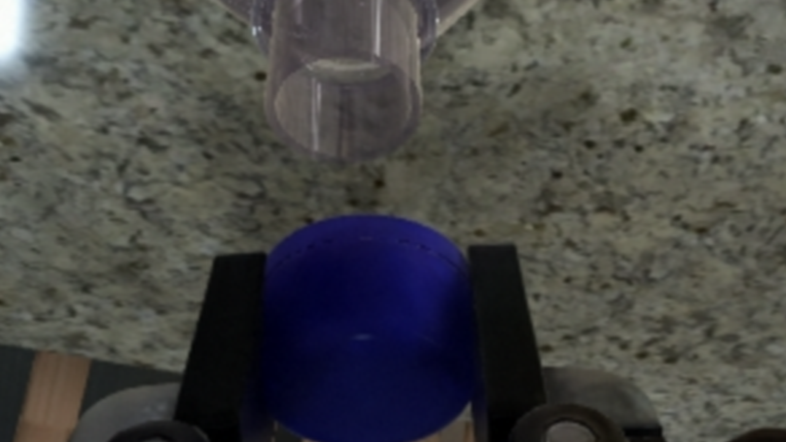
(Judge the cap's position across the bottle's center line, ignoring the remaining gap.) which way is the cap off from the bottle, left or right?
right
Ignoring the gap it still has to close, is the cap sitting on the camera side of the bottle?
No
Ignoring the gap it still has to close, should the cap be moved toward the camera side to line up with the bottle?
Yes
